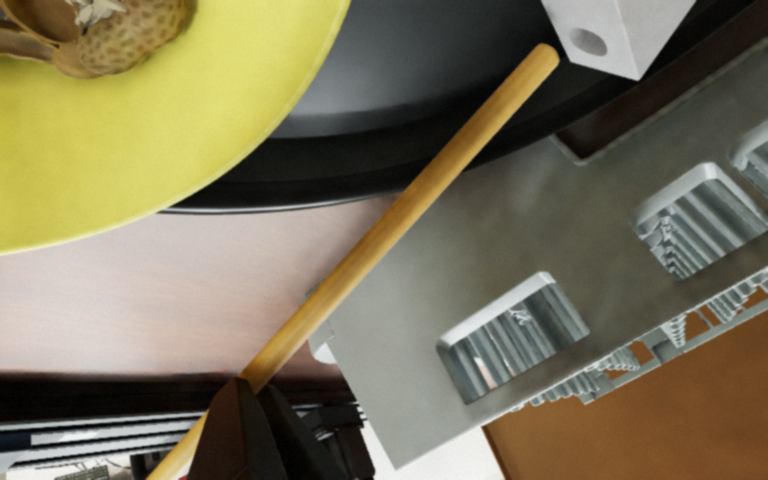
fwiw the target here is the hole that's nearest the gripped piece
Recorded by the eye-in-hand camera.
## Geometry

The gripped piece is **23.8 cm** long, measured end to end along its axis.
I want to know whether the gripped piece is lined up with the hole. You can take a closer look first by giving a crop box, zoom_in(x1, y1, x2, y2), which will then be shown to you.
zoom_in(450, 0, 660, 210)
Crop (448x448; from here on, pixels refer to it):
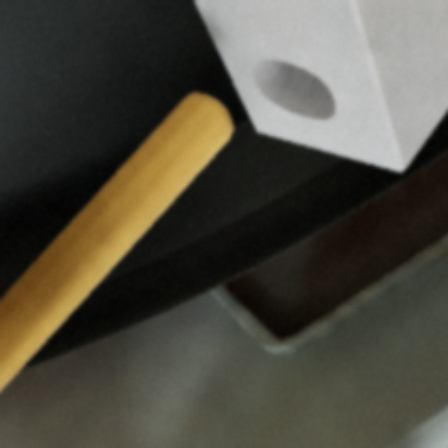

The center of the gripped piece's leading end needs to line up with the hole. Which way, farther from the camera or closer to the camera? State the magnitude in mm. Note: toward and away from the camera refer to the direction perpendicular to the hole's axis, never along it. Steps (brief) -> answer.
Leading end at (215, 110), hole at (293, 89)
Gap along the axis ≈ 6.1 mm
Pushed straight in, it lands at (245, 64)
Its miss has a component of 2.8 px farther from the camera
Scale that way ≈ 4.06 px/mm
Offset = 2.8 / 4.06 = 0.7 mm
Final answer: closer, 0.7 mm

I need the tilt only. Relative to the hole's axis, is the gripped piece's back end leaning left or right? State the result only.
left
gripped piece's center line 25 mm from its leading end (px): (68, 270)
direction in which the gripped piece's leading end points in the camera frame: [0.67, -0.73, -0.12]
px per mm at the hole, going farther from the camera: 4.1
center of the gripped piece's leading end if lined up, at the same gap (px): (261, 135)
